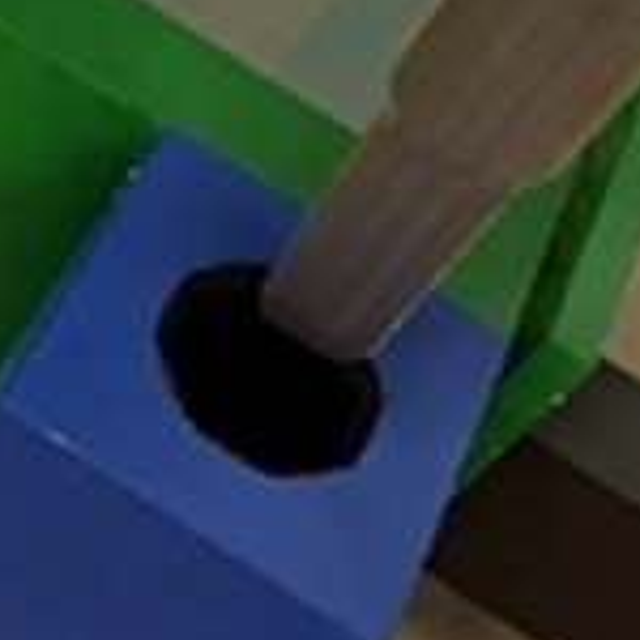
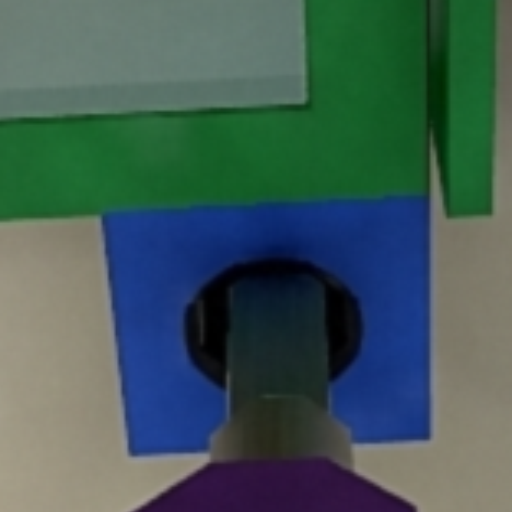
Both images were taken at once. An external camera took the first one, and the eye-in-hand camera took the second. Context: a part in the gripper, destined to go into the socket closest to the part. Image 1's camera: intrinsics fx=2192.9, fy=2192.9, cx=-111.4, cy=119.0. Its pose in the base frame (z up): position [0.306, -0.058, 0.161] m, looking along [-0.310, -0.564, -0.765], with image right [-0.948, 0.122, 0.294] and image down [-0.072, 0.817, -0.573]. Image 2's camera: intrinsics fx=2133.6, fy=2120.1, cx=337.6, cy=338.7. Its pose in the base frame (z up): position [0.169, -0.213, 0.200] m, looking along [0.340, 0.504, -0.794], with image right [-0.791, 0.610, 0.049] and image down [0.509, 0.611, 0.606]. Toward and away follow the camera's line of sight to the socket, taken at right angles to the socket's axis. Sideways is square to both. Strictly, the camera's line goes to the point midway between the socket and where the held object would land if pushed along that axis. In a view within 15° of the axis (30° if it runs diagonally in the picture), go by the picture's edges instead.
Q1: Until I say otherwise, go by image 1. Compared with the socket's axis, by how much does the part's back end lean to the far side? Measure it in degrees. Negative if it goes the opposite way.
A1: +3
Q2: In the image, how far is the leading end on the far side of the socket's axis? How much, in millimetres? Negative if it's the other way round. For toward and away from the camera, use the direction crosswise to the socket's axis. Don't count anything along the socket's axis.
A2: +4
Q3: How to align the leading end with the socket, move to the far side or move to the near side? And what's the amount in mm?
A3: Near side, 4 mm
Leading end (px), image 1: (312, 311)
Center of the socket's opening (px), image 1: (270, 366)
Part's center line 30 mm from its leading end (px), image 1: (555, 16)
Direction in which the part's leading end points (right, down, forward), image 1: [-0.31, 0.61, 0.73]
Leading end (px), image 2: (277, 302)
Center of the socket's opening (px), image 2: (273, 331)
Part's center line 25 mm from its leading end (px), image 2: (282, 479)
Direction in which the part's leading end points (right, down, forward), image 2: [-0.04, -0.56, 0.83]
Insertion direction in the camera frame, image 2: [-0.05, -0.61, 0.79]
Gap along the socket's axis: 2 mm
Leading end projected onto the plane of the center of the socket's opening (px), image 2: (277, 290)
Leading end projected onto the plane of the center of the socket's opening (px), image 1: (300, 325)
